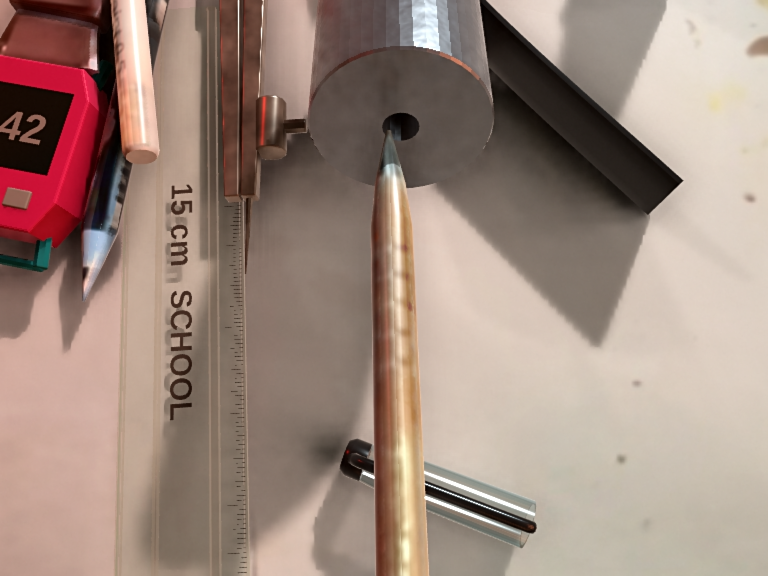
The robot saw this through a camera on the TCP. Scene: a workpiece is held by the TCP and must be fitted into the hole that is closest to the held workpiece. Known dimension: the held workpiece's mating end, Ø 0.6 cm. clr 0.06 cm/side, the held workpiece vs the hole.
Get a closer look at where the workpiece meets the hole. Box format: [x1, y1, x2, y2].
[290, 80, 470, 260]
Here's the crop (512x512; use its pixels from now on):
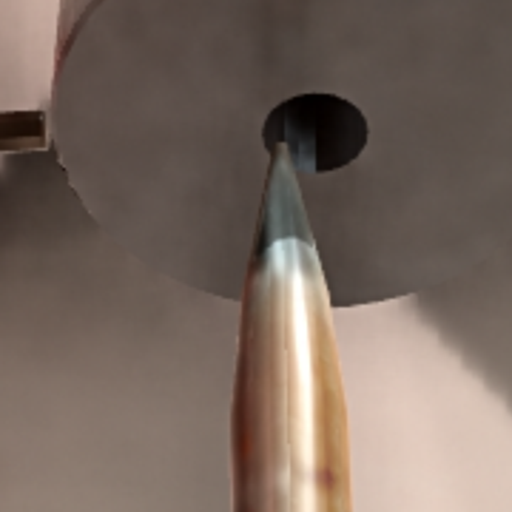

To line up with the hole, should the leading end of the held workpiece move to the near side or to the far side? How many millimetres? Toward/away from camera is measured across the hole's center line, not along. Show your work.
Leading end at (280, 146), hole at (315, 133)
Gap along the axis ≈ 2.0 mm
Pushed straight in, it lands at (280, 126)
Its miss has a component of 8.1 px to the near side
Scale that way ≈ 11.1 px/mm
Offset = 8.1 / 11.1 = 0.7 mm
So: Far side, 0.7 mm

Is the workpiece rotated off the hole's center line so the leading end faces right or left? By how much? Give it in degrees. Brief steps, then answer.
Leading end at (280, 146)
20 mm back along its center line: (287, 398)
If it were straight, that would be at (282, 376)
The difference has a component of 4.7 px right
At about 16.15 px/mm, that's 4.7 / 16.15 = 0.3 mm
Its tail end leans asin(0.3 / 20) = 1° that way, so its leading end points left
So: Left, 1°

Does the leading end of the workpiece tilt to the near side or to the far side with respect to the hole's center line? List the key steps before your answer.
If it were straight, the workpiece would be seen about 43° from end-on
It's seen about 50° from end-on
Its tail end leans 50 - 43 = 7° to the far side, so its leading end points to the near side
So: Near side

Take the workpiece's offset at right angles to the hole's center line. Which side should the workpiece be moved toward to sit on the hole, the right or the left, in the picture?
right

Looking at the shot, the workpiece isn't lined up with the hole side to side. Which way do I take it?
Right
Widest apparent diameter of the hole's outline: 106 px
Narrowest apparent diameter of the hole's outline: 79 px
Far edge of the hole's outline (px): (315, 173)
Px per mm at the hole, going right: 14.7
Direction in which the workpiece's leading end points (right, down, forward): [-0.02, -0.89, 0.45]
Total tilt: 7°
